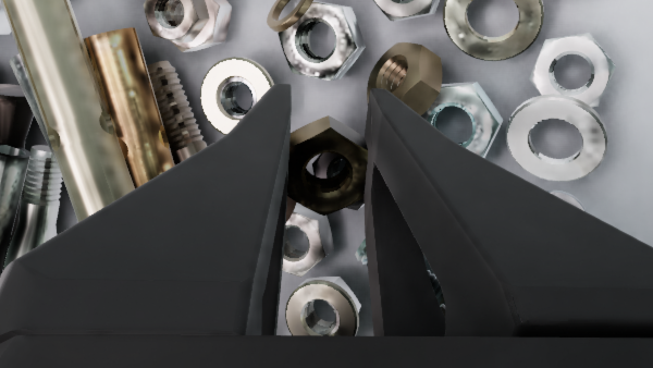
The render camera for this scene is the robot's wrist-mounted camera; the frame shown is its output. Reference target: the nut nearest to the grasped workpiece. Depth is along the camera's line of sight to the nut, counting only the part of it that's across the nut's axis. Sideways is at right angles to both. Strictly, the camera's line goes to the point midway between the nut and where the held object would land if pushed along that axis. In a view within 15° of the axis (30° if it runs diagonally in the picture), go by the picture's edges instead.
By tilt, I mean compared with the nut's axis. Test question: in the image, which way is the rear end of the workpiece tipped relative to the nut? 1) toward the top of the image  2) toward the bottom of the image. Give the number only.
2
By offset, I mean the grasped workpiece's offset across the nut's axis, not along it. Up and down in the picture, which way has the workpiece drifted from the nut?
Up
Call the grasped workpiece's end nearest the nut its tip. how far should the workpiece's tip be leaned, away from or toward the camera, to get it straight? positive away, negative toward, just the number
-14°
